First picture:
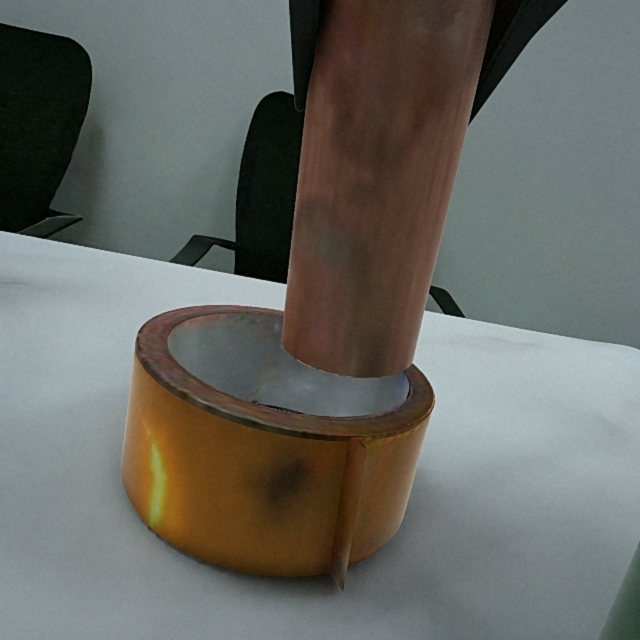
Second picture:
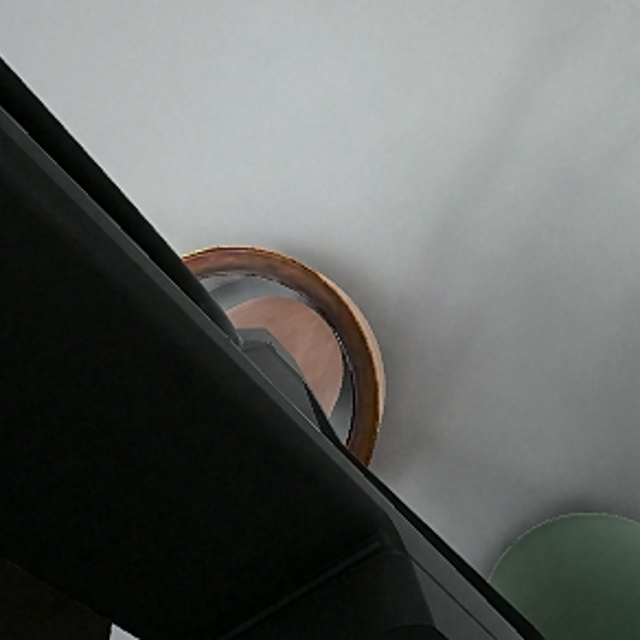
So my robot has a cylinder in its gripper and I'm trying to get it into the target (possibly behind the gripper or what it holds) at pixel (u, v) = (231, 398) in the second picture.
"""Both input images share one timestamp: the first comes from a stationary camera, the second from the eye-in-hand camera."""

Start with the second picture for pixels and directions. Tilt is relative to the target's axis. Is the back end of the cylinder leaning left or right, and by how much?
Left, 3.0°
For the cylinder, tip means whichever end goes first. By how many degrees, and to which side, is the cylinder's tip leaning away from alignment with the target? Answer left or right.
3.0 degrees, right
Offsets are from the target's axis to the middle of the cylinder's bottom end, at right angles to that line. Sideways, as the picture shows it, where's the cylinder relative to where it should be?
Too far right
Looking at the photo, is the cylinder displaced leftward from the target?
No
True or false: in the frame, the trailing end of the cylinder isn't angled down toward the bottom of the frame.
False
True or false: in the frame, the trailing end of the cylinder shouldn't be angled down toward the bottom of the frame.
True
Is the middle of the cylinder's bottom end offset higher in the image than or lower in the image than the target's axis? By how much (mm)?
higher, 10.2 mm
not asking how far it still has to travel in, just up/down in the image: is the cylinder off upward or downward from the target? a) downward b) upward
b
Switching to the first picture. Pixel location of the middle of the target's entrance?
(291, 355)
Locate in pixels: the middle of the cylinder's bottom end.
(347, 346)
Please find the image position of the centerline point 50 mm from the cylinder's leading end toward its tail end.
(371, 188)
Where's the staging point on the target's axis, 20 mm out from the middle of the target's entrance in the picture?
(304, 295)
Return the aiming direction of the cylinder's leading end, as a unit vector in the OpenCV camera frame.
[-0.12, 0.93, 0.36]
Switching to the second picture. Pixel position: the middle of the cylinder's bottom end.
(273, 366)
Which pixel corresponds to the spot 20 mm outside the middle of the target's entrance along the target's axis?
(216, 407)
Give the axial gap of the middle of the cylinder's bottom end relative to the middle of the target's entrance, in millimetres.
5.6 mm
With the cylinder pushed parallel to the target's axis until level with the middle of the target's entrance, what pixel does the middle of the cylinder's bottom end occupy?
(276, 365)
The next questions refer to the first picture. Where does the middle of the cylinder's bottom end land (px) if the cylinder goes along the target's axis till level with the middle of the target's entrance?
(343, 362)
